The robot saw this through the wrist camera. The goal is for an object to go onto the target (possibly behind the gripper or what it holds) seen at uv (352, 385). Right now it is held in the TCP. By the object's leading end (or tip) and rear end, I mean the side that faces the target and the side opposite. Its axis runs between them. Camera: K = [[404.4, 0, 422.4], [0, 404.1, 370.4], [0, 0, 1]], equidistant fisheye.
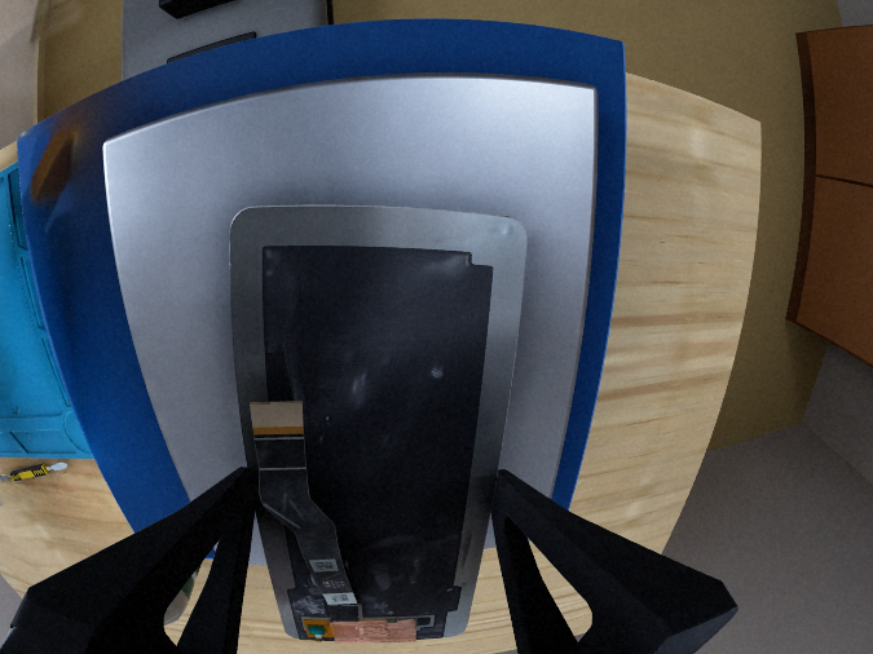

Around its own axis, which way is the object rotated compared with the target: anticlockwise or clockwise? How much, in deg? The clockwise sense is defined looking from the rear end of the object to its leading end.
5° clockwise
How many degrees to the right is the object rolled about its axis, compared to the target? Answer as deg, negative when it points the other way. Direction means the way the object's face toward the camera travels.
5
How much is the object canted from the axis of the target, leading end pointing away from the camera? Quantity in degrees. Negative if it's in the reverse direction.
7
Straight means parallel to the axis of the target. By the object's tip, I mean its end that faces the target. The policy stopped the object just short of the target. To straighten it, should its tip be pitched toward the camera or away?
Its tip should be pitched toward the camera.
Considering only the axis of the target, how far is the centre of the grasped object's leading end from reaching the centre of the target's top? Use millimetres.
24 mm
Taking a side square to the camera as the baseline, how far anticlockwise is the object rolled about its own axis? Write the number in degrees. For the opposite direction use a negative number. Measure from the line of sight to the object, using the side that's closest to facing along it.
-1
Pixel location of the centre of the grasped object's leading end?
(374, 490)
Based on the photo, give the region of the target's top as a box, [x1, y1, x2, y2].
[98, 87, 599, 565]
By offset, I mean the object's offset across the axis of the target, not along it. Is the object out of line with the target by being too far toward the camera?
No
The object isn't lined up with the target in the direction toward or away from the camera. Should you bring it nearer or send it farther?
Nearer
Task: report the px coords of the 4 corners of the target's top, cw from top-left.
(98, 124), (599, 87), (539, 549), (220, 565)
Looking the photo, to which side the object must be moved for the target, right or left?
Left
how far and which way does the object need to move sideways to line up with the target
8 mm left
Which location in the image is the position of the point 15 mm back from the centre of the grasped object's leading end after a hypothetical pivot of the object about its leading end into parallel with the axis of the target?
(374, 527)
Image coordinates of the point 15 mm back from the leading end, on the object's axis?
(375, 522)
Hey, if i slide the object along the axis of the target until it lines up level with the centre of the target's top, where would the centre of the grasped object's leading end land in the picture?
(374, 443)
